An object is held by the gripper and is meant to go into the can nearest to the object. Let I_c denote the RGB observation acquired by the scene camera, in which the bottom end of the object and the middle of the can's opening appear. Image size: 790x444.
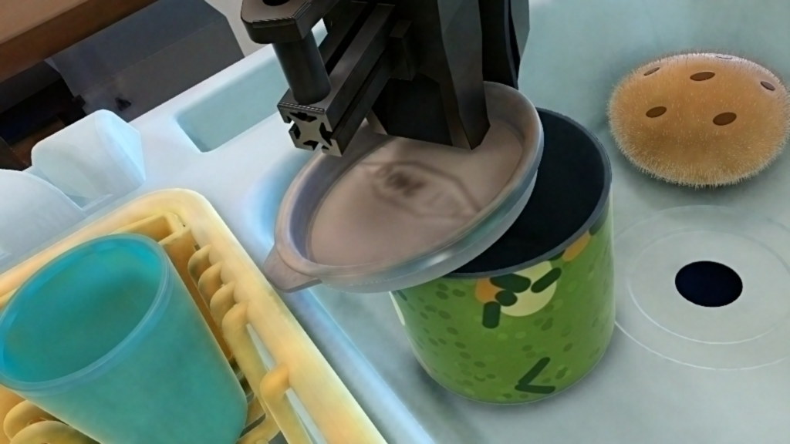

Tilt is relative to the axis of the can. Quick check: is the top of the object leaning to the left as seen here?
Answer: Yes.
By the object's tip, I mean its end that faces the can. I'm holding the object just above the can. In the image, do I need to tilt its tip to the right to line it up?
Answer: No
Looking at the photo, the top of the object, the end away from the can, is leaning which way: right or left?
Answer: left
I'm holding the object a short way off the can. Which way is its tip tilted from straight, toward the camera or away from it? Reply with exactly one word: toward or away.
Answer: toward
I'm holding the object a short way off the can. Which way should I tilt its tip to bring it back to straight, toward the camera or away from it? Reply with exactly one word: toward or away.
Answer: away
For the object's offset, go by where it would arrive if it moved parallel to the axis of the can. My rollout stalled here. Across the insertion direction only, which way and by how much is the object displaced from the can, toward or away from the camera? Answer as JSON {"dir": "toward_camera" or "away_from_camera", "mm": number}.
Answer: {"dir": "toward_camera", "mm": 10}
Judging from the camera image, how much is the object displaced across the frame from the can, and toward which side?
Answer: 16 mm toward the left
